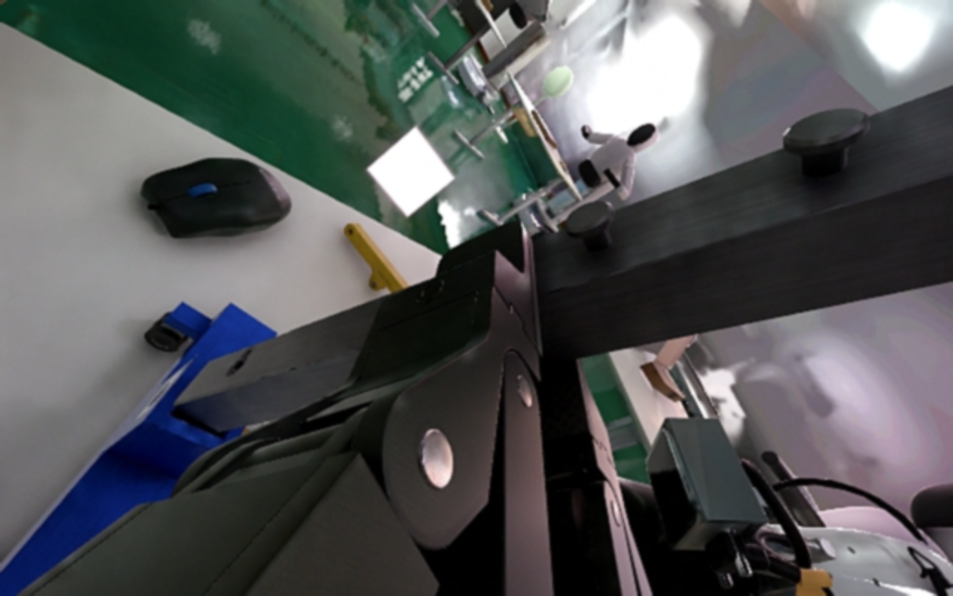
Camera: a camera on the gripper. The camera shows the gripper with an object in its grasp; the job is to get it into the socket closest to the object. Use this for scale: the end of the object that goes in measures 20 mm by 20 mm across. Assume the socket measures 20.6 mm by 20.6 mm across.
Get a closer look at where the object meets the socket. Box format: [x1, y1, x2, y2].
[70, 240, 360, 530]
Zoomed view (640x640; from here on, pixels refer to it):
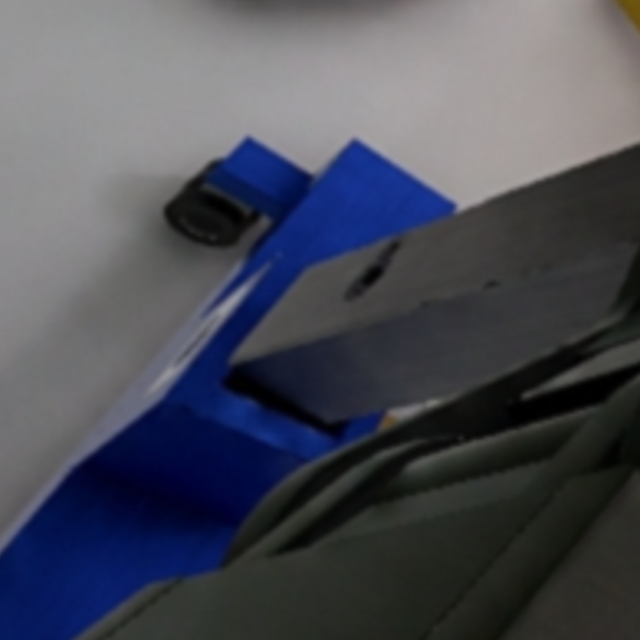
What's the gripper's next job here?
Tilt the object's back end 8° to the left and 7° toward the top of the picture, pivoting on its leading end. Move the object 0.36 cm to the right and 0.25 cm toward the top of the picture. Then guide it straight in.
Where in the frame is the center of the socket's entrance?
(315, 361)
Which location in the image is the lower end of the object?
(318, 344)
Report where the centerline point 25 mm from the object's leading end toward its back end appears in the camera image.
(401, 320)
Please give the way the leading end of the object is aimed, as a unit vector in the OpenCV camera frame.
[-0.85, 0.27, 0.44]
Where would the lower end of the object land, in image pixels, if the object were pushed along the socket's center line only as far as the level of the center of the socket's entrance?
(288, 365)
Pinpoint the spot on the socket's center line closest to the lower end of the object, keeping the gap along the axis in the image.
(345, 340)
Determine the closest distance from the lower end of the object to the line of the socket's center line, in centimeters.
0.44
